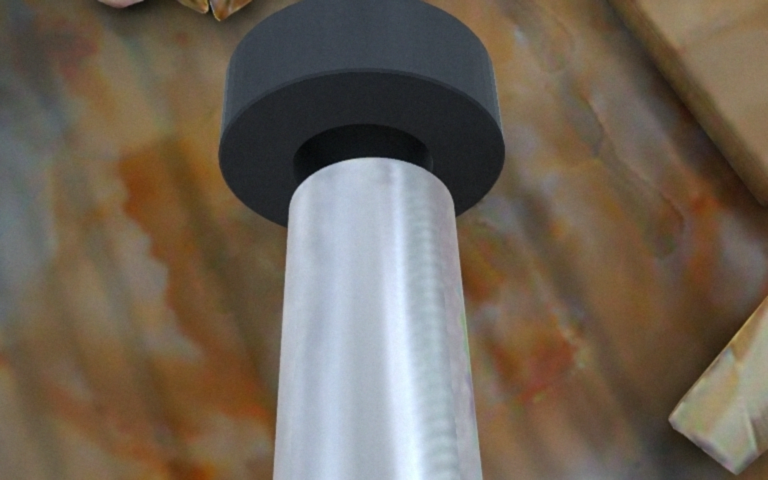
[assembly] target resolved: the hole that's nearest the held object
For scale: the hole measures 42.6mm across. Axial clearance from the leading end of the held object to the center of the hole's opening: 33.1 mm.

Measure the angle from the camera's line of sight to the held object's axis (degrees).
52°
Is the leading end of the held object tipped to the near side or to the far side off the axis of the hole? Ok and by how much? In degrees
Far side, 6°
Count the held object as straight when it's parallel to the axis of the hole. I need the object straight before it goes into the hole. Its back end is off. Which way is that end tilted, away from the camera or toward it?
Toward the camera.
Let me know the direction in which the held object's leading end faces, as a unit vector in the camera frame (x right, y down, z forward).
[-0.03, -0.81, 0.59]
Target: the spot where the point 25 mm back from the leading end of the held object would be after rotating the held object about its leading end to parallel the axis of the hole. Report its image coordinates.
(374, 300)
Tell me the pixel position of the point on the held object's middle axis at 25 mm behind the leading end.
(373, 295)
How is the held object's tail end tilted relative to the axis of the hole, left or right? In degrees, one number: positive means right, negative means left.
0
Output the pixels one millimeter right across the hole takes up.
3.3
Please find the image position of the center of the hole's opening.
(362, 168)
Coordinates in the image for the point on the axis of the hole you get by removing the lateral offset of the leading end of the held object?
(365, 264)
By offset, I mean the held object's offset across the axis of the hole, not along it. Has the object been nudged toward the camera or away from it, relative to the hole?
Toward it
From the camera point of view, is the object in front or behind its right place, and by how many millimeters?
In front, 27.8 mm
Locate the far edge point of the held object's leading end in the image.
(372, 257)
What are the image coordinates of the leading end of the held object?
(371, 210)
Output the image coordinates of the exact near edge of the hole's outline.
(361, 123)
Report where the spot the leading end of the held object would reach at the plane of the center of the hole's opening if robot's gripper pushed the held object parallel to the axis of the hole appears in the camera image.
(368, 108)
